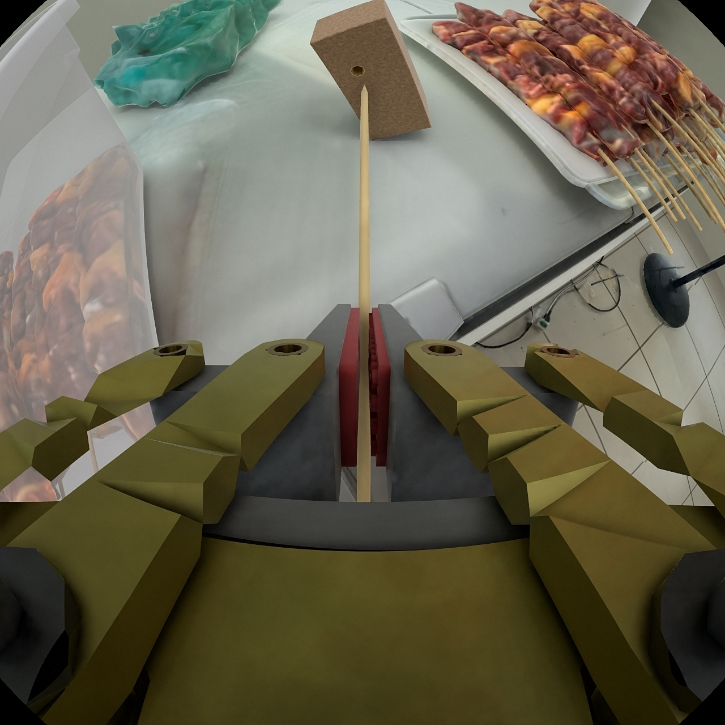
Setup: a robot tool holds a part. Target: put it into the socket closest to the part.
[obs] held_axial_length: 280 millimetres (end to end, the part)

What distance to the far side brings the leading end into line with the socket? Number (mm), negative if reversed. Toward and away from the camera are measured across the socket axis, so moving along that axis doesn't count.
-8.8
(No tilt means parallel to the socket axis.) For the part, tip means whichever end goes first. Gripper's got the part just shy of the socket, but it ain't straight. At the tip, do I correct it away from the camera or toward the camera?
Toward
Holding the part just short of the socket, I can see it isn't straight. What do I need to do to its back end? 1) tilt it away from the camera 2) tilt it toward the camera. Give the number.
1
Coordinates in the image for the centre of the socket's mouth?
x=357, y=71
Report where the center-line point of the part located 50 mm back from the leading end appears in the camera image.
x=364, y=122
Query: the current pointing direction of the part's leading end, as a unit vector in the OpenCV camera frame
[0.00, -0.97, 0.26]
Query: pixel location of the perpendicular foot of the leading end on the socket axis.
x=357, y=74
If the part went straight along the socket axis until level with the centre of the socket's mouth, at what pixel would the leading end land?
x=364, y=81
